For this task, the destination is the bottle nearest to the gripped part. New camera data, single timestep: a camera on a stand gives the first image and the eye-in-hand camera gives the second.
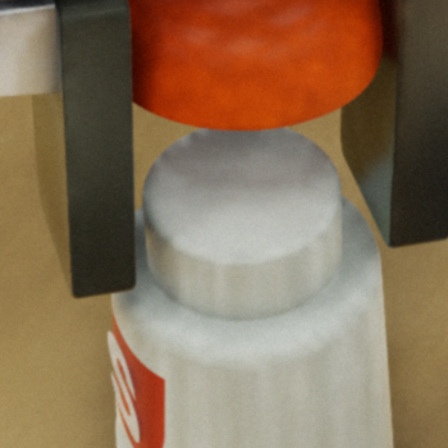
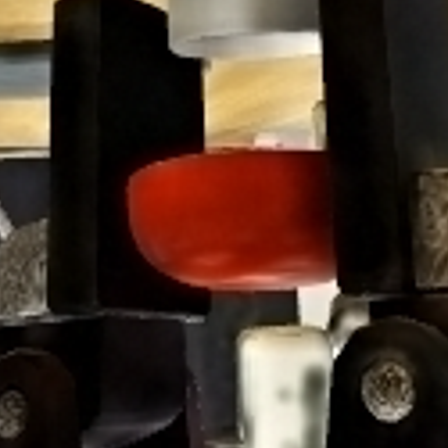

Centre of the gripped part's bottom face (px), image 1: (241, 54)
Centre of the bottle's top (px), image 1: (241, 187)
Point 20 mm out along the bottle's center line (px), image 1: (234, 50)
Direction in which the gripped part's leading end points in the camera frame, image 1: [0.01, 0.74, 0.67]
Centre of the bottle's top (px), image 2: (261, 47)
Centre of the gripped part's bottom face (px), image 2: (261, 175)
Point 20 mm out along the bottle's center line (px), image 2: (271, 219)
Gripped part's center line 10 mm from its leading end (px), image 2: (265, 267)
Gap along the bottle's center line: 15.0 mm
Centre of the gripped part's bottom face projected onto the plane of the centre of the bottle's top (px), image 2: (254, 42)
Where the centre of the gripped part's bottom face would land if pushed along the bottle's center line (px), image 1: (246, 155)
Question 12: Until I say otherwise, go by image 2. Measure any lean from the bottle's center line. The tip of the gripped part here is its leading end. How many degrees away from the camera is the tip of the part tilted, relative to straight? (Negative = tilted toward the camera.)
10°
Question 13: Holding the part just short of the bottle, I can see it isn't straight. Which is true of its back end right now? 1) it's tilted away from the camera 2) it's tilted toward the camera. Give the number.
2
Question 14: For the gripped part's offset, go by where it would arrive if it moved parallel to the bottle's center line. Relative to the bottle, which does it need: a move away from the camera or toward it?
away
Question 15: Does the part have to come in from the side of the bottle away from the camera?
No
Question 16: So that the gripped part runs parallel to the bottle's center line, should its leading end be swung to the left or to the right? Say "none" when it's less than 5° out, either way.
none
